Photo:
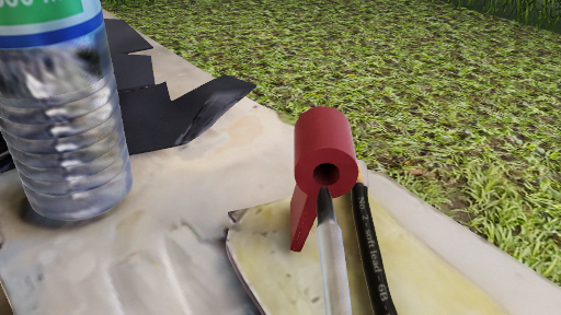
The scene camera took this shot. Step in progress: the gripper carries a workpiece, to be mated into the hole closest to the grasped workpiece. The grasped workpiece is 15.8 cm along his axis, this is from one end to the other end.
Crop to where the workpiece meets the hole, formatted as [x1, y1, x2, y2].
[280, 140, 390, 250]
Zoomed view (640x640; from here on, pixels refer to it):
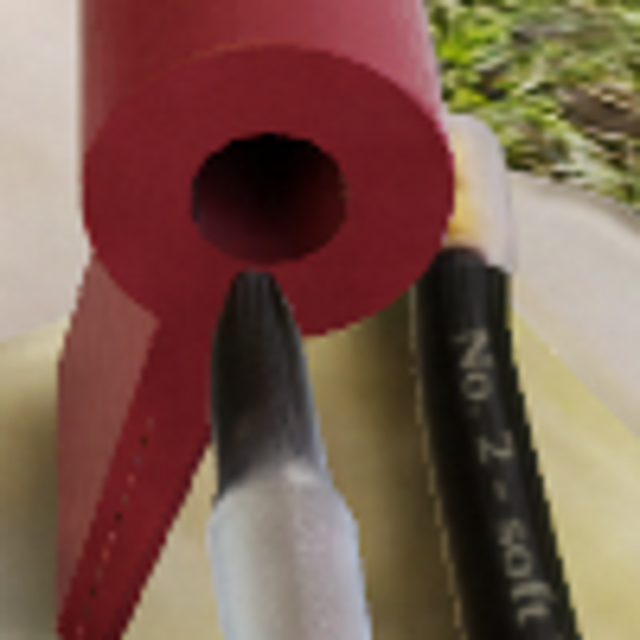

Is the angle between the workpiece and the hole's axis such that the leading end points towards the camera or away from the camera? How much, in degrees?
towards, 9°

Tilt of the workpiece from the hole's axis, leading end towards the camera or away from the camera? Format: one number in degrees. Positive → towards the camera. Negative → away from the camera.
9

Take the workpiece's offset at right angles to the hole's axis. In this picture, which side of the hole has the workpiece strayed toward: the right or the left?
It has strayed toward the left.

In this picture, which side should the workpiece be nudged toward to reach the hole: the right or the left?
It should be nudged toward the right.

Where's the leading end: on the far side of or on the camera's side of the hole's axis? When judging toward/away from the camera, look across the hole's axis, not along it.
far side
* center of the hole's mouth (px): [268, 200]
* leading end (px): [253, 282]
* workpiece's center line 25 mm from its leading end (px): [280, 546]
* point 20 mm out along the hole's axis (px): [284, 365]
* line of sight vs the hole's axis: 36°
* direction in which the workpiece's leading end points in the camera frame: [-0.01, -0.68, 0.73]
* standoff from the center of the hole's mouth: 7.5 mm
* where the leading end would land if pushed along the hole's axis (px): [248, 223]
